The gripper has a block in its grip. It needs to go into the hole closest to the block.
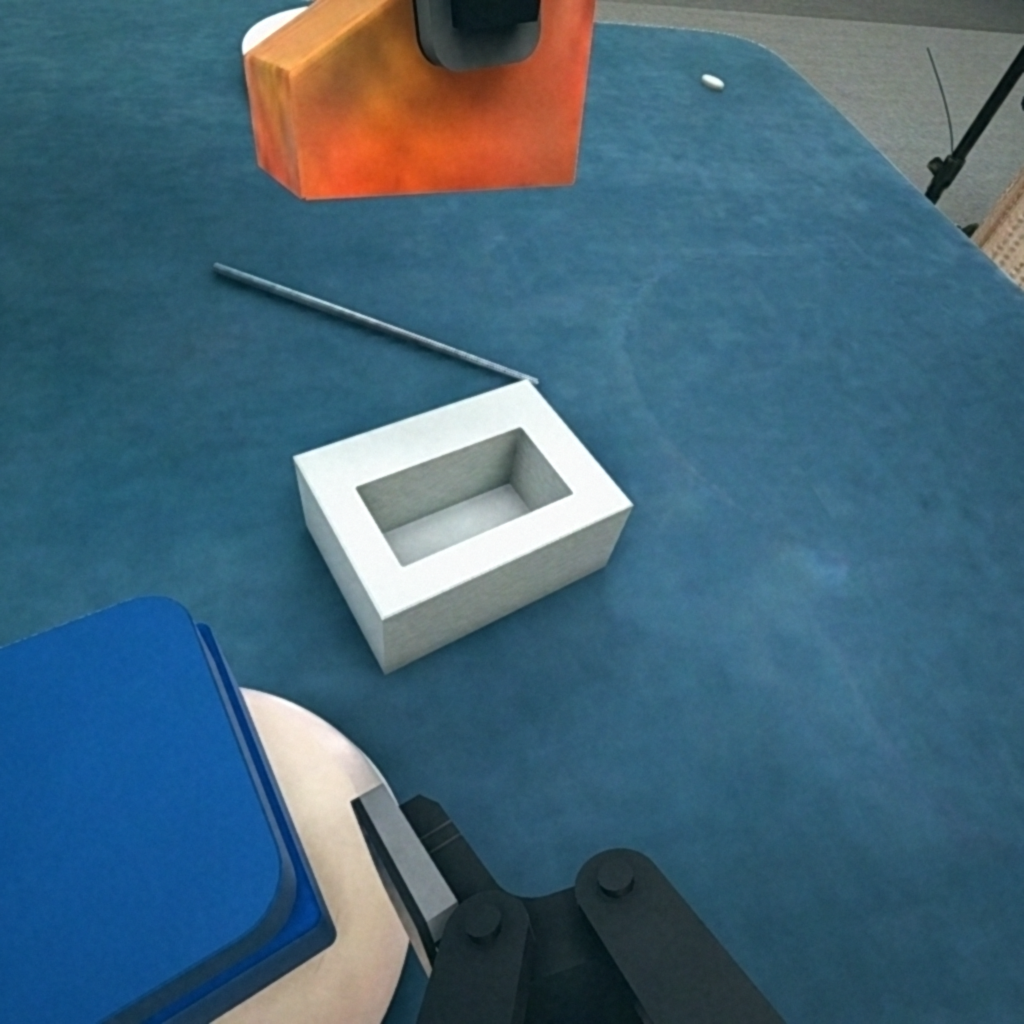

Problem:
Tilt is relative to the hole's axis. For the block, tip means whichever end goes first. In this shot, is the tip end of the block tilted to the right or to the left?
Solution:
It's tilted to the right.

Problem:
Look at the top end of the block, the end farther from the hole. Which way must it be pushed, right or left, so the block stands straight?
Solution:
Right

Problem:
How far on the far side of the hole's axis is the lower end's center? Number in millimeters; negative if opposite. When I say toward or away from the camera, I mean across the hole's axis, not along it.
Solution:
3.6

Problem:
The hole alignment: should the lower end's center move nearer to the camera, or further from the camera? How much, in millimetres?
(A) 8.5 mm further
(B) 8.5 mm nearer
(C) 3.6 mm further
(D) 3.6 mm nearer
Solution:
D

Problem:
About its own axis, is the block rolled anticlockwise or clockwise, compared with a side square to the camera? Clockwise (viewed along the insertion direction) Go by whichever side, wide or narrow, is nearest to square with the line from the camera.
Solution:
Anticlockwise

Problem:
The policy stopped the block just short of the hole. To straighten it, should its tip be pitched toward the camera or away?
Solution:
Its tip should be pitched away from the camera.

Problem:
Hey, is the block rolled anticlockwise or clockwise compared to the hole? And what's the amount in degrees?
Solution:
Clockwise, 2.3°

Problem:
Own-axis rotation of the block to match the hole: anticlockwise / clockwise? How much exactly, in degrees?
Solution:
Anticlockwise, 2.3°

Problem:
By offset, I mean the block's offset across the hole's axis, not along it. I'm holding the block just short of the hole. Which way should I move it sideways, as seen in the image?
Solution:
Right.

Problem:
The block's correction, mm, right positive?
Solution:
18.7 mm
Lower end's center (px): (420, 174)
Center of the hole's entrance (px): (467, 490)
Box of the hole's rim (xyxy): [354, 426, 574, 567]
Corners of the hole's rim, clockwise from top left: (354, 487), (521, 426), (574, 493), (401, 567)
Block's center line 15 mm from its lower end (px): (419, 94)
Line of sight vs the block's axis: 78.7°
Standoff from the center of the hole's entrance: 105.5 mm
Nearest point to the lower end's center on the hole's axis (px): (504, 193)
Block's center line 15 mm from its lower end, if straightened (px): (422, 100)
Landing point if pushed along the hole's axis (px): (413, 478)
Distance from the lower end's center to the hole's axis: 19.0 mm
